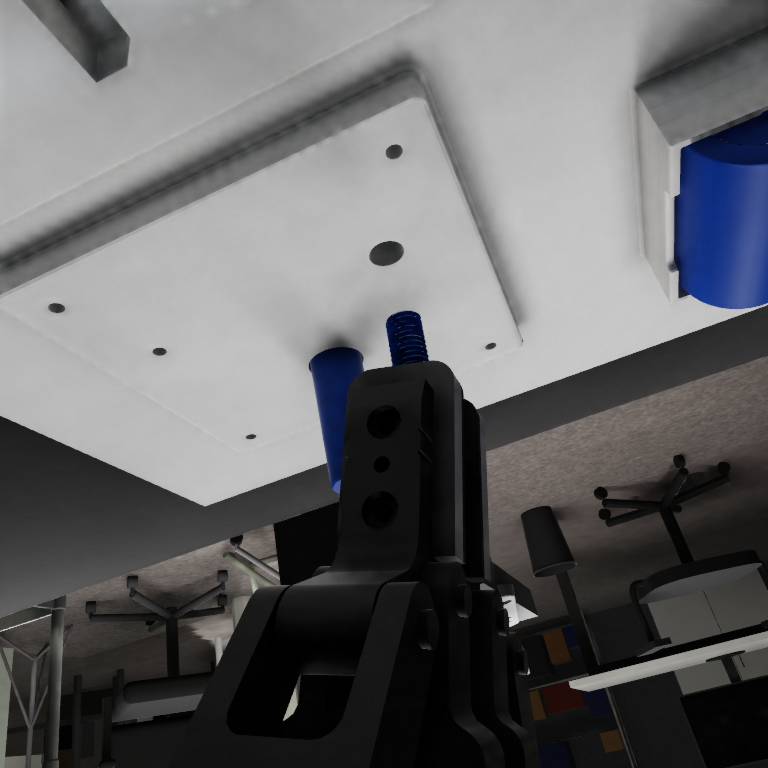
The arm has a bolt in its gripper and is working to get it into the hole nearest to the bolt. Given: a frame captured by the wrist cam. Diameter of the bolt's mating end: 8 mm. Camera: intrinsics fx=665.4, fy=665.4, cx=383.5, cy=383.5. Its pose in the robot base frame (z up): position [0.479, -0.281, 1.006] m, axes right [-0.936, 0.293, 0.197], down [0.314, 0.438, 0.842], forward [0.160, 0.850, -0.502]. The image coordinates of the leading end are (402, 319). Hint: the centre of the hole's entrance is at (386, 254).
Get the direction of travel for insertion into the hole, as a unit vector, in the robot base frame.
[0.00, 0.00, -1.00]
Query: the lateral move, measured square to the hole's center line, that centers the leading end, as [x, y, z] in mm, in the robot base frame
[0.7, 8.0, 0.0]
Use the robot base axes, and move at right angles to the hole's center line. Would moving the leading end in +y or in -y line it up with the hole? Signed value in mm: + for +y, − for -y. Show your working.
Move right ≈ 0.3 mm, along [-0.99, 0.12, 0.00]
Move away from the camera ≈ 8.0 mm, along [0.12, 0.99, 0.00]
y: 0.3 × 0.12 + 8.0 × 0.99 = 8.0 mm
Answer: +8.0
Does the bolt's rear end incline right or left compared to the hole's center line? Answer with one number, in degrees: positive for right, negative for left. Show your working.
Leading end at (402, 319)
10 mm back along its center line: (409, 357)
If it were straight, that would be at (412, 356)
The difference has a component of 3.2 px left
At about 4.61 px/mm, that's 3.2 / 4.61 = 0.7 mm
Its rear end leans asin(0.7 / 10) = 4° that way, so its leading end points right
Answer: -4
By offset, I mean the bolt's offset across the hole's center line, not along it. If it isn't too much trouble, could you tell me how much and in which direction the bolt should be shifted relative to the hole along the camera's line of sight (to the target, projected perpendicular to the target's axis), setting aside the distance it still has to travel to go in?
8.0 mm away from the camera
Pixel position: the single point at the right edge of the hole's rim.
(403, 249)
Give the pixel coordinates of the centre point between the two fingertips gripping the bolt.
(419, 425)
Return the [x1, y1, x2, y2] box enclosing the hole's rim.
[369, 241, 403, 265]
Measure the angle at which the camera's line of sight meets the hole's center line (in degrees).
49°
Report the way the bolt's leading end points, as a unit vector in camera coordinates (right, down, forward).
[-0.13, -0.87, 0.48]
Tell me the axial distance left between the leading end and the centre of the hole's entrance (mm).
26.6 mm
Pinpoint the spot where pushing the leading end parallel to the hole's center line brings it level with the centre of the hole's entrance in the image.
(380, 233)
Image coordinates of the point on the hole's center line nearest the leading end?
(409, 338)
